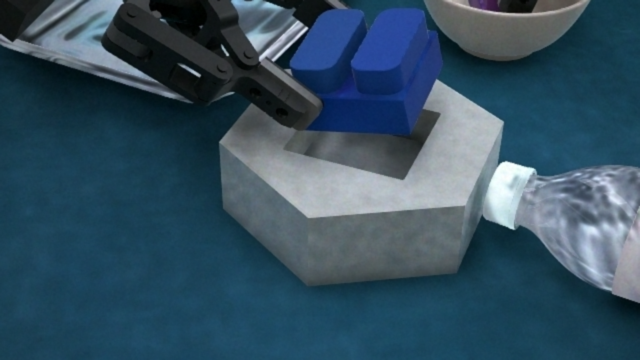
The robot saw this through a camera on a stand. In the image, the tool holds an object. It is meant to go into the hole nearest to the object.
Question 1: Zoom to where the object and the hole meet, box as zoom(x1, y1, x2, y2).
zoom(210, 0, 520, 310)
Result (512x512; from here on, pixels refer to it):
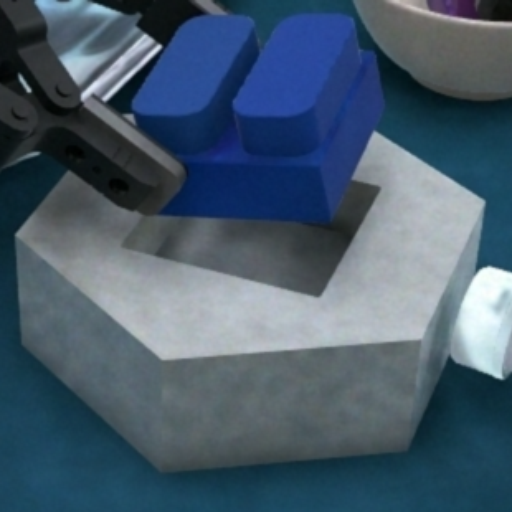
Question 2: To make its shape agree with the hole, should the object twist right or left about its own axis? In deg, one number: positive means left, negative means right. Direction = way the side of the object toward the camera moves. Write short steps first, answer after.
Across its lower end, its midline runs from [175, 158] to [360, 165]
Matched to the hole, that would run from [176, 157] to [359, 166]
So it's rolled about 1° right
Answer: 1
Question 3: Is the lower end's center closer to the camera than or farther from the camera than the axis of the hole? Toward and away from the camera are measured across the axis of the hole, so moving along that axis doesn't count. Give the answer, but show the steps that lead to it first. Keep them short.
Lower end at [265, 161], hole at [254, 216]
Gap along the axis ≈ 16.9 mm
Pushed straight in, it lands at [263, 206]
Its miss has a component of 10.5 px farther from the camera
Scale that way ≈ 1.82 px/mm
Offset = 10.5 / 1.82 = 5.8 mm
Answer: farther
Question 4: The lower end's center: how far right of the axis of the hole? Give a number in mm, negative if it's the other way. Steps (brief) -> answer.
Lower end at [265, 161], hole at [254, 216]
Gap along the axis ≈ 16.9 mm
Pushed straight in, it lands at [263, 206]
Its miss has a component of 8.7 px right
Scale that way ≈ 3.15 px/mm
Offset = 8.7 / 3.15 = 2.8 mm
Answer: 2.8
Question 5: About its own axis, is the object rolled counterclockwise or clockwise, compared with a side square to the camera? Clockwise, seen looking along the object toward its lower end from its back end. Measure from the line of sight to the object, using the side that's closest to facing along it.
clockwise
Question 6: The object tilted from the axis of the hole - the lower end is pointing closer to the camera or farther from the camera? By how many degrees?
farther, 2 degrees
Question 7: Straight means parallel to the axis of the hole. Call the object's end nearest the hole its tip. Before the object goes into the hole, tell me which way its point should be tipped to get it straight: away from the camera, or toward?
Toward
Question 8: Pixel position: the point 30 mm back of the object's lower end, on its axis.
[247, 81]
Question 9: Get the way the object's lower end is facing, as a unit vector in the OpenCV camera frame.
[0.22, 0.76, 0.62]
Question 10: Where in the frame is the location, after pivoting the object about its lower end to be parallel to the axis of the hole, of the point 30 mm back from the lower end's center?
[269, 79]
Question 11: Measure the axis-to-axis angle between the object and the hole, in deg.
13 degrees
